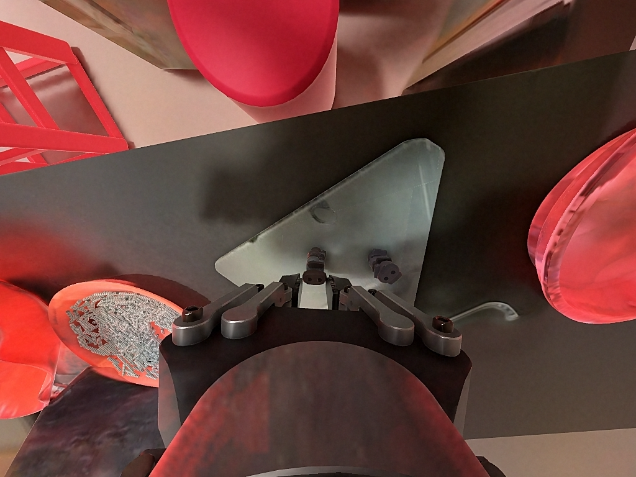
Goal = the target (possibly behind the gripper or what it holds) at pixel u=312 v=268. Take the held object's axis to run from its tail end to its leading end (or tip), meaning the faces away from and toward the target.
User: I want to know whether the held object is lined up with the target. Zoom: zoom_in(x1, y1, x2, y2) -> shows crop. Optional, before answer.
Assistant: zoom_in(270, 210, 370, 310)
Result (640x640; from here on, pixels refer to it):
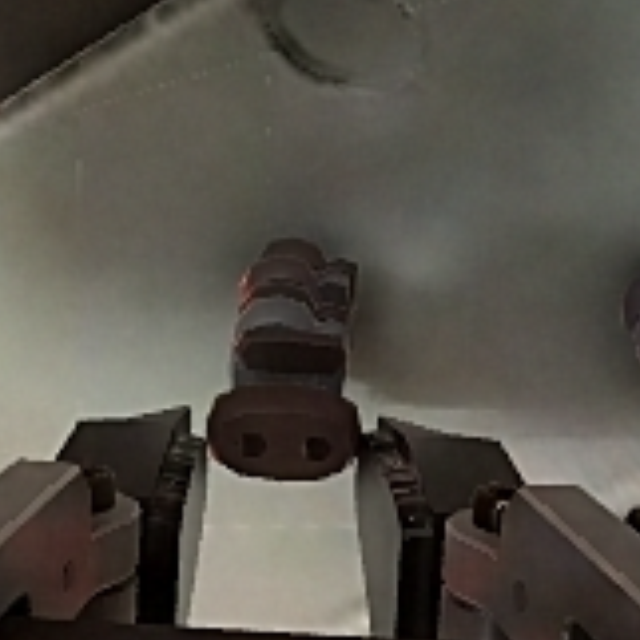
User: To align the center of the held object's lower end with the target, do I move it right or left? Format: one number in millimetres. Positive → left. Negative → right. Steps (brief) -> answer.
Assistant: Leading end at (284, 415), target at (273, 377)
Gap along the axis ≈ 9.6 mm
Pushed straight on, it lands at (285, 379)
Its miss has a component of 12.4 px right
Scale that way ≈ 6.58 px/mm
Offset = 12.4 / 6.58 = 1.9 mm
Answer: 1.9
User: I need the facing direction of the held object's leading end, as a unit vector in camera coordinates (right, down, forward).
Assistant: [-0.01, -0.44, 0.90]
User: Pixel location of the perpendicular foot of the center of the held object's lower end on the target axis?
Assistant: (271, 413)
